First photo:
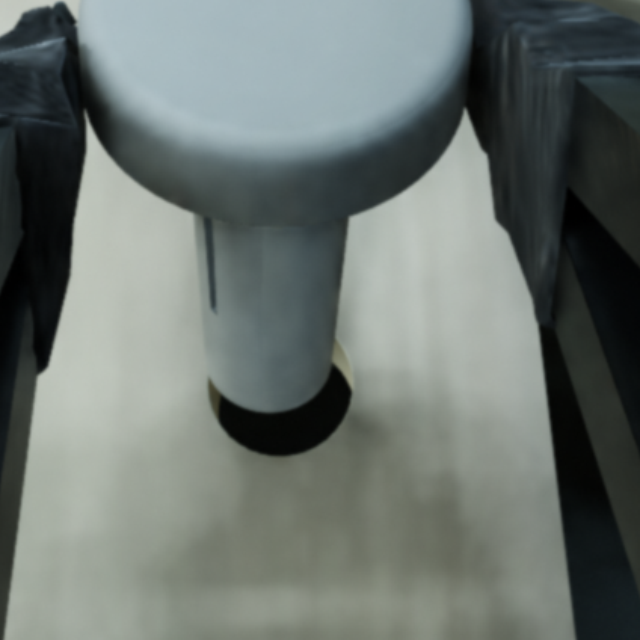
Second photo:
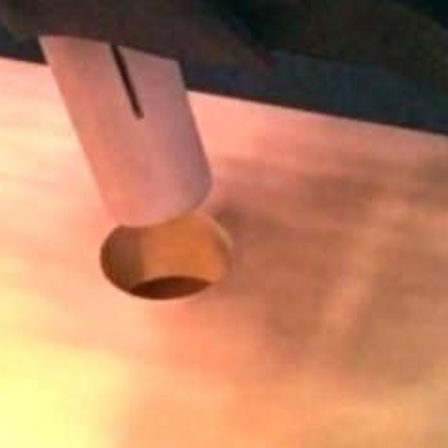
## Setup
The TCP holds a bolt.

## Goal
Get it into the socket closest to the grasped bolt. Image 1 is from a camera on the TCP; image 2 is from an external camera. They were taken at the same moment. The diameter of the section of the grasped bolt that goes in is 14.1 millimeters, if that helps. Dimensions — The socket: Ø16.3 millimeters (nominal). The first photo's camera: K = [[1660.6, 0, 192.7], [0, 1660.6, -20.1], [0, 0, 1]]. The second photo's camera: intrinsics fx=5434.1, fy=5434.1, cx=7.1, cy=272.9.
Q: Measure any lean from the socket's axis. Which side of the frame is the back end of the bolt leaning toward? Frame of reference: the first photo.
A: Right
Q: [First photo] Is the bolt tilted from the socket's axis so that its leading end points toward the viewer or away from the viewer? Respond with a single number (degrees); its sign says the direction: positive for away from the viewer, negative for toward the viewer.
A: -13
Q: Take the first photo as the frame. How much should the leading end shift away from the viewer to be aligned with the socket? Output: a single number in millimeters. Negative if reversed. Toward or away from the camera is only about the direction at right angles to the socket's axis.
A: 0.2
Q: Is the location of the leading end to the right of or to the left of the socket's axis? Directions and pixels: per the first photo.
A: left
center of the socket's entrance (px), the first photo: (280, 383)
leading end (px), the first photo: (268, 358)
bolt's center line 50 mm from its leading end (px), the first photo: (274, 42)
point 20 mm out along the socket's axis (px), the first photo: (266, 325)
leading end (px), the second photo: (160, 196)
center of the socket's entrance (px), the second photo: (165, 253)
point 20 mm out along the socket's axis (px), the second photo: (153, 134)
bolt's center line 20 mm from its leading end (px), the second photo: (113, 62)
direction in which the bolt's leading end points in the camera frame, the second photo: [0.30, 0.80, 0.52]
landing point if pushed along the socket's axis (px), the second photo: (166, 257)
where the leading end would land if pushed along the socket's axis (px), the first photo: (275, 386)
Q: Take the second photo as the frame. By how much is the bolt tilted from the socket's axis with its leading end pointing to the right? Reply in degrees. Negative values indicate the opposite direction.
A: 11
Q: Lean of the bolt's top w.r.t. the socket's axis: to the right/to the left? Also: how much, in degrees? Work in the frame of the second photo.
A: left, 11°
